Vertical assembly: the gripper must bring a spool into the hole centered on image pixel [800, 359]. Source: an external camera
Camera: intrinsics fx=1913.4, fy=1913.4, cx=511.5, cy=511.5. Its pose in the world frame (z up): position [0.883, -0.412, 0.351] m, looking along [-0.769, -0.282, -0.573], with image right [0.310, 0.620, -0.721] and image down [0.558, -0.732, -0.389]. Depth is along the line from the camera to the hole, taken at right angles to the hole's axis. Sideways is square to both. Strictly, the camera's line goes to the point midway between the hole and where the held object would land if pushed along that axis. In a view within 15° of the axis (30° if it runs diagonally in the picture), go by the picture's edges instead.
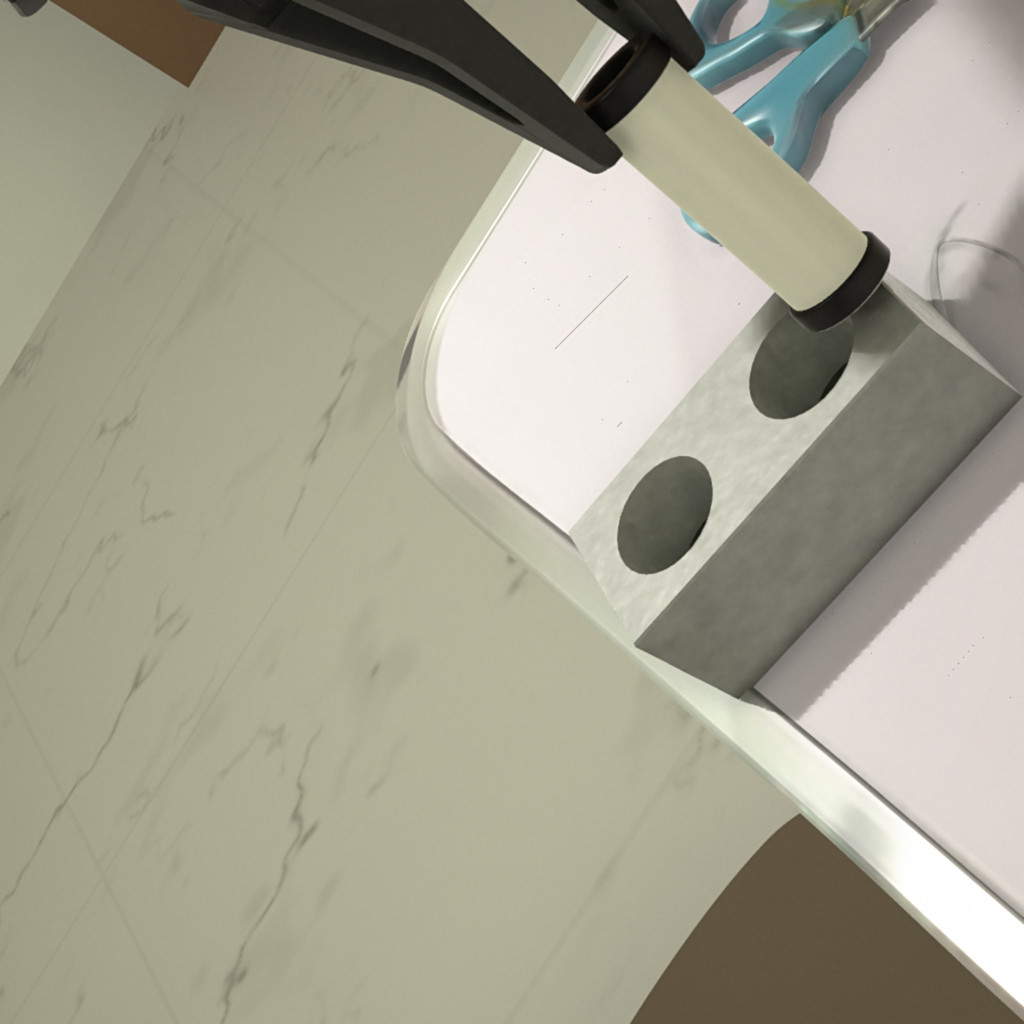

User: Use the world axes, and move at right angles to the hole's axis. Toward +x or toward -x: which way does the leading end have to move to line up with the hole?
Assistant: -x

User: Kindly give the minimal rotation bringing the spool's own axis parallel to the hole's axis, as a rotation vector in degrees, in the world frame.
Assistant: [5, 20, 0]

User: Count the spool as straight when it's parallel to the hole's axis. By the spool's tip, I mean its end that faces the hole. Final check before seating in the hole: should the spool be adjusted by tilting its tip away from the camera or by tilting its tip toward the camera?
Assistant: It should be adjusted by tilting its tip 19° away from the camera.

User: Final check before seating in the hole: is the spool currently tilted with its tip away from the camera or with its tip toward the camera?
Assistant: It is tilted with its tip 19° toward the camera.

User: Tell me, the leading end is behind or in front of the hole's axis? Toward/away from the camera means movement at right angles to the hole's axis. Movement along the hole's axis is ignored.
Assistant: In front

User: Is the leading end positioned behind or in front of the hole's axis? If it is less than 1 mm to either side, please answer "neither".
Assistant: In front

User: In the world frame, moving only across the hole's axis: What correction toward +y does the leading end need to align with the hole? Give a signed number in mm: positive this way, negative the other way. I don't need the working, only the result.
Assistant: -14.6

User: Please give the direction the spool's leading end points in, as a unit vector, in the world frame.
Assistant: [0.34, -0.08, -0.94]

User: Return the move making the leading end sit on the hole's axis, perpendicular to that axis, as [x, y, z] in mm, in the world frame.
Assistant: [-4.3, -14.6, 0.0]

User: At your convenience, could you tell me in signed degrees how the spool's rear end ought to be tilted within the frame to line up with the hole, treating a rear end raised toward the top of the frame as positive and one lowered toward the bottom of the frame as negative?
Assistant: -7°

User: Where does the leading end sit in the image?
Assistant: [849, 290]

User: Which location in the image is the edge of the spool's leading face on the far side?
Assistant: [830, 282]

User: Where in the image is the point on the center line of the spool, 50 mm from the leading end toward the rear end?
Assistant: [633, 83]

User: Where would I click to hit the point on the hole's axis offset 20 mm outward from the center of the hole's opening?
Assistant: [722, 306]

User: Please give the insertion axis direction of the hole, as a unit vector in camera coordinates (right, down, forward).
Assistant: [0.72, 0.39, 0.57]

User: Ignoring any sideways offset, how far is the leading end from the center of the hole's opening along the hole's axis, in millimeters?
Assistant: 5.4 mm

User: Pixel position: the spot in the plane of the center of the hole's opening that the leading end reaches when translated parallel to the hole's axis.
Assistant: [869, 305]

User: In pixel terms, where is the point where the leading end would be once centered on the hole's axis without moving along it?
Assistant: [779, 345]

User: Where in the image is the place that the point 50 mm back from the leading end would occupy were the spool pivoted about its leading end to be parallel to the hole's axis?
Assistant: [641, 138]
